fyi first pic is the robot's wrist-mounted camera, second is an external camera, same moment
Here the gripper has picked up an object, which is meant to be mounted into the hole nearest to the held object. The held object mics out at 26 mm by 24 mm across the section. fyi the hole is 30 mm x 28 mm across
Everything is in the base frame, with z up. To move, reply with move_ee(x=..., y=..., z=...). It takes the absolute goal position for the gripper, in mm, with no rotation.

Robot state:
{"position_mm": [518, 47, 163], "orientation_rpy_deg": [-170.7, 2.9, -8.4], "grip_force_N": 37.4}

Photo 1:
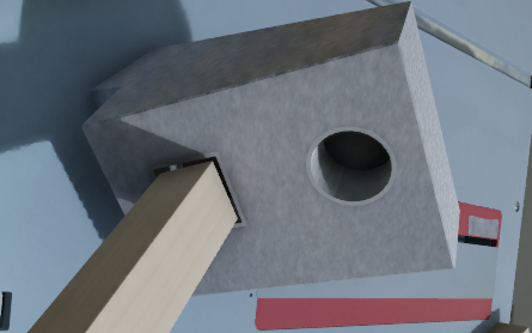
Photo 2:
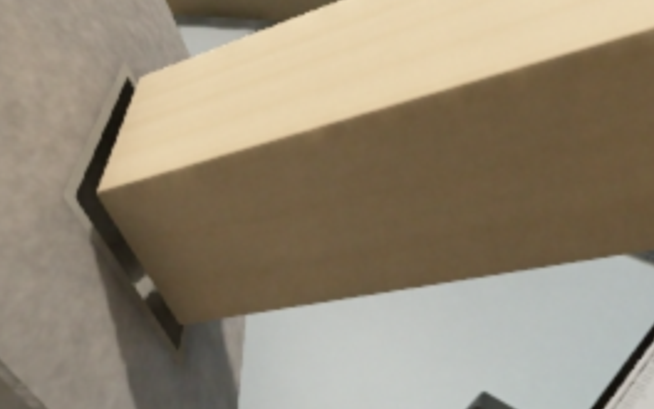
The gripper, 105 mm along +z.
move_ee(x=518, y=47, z=268)
